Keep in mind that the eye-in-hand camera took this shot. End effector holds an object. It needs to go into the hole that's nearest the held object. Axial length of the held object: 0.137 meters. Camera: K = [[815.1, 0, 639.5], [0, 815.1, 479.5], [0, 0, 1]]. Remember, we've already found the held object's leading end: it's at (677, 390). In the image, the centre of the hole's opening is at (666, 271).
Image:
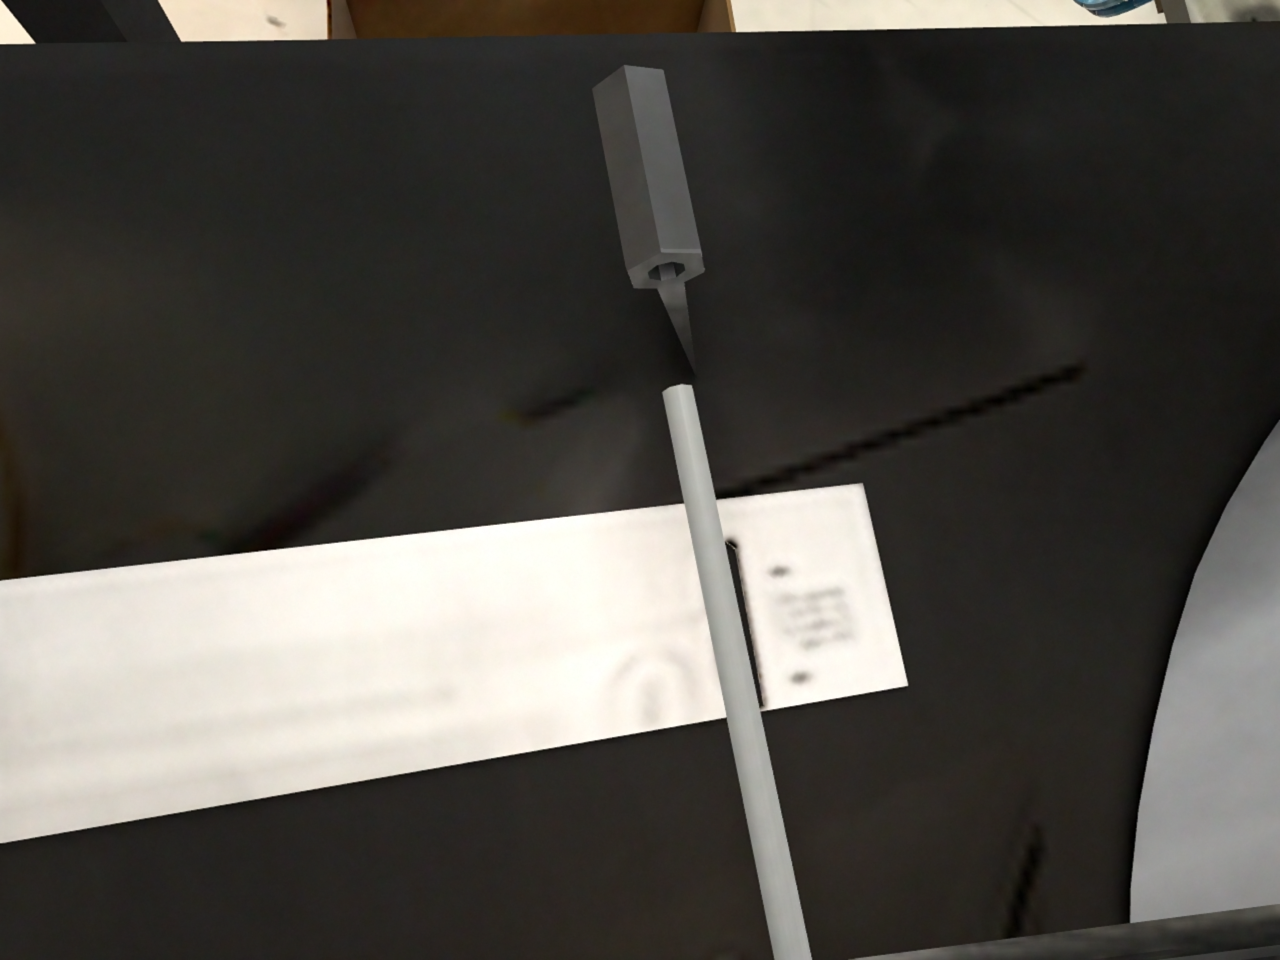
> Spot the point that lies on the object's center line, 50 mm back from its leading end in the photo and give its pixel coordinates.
(751, 753)

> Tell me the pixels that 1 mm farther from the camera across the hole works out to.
2.7

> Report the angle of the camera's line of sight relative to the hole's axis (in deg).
65°

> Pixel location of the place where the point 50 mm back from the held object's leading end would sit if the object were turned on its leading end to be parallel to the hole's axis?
(748, 750)

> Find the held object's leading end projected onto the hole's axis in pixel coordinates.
(693, 406)

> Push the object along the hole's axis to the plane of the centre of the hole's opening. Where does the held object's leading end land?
(649, 246)

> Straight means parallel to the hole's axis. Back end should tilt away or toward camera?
away

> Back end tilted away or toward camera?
toward

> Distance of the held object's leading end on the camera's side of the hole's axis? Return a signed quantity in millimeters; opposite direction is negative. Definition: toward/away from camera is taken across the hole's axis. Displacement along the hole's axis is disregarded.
9.5

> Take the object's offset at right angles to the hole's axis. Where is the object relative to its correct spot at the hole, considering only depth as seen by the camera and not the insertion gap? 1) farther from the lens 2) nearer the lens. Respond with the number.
2

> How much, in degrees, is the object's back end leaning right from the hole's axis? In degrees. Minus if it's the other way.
0

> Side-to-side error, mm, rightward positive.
-1.9 mm

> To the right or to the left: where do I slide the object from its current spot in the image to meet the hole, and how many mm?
To the right, 1.9 mm

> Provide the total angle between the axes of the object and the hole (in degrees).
4°
